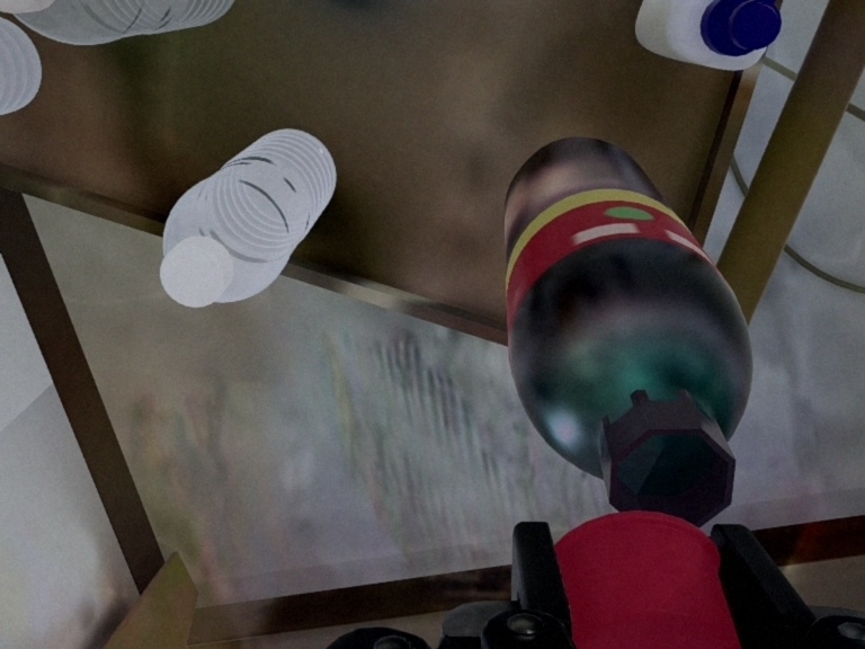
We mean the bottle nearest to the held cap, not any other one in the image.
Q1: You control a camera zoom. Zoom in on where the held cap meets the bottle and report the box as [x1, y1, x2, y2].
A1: [440, 279, 810, 649]
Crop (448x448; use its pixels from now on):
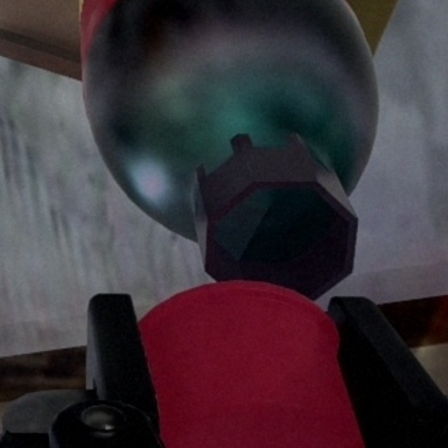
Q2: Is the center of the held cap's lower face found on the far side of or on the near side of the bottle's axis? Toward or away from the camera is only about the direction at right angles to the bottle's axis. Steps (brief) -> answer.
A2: Leading end at [230, 360], bottle at [279, 246]
Gap along the axis ≈ 19.5 mm
Pushed straight on, it lands at [212, 285]
Its miss has a component of 21.7 px to the far side
Scale that way ≈ 5.14 px/mm
Offset = 21.7 / 5.14 = 4.2 mm
Final answer: far side
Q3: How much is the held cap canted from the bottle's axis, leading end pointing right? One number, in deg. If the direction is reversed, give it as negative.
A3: 2
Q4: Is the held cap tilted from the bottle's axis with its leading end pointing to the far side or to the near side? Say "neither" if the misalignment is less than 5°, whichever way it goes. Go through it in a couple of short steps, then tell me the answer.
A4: If it were straight, the held cap would be seen about 39° from end-on
It's seen about 48° from end-on
Its rear end leans 48 - 39 = 9° to the far side, so its leading end points to the near side
Final answer: near side
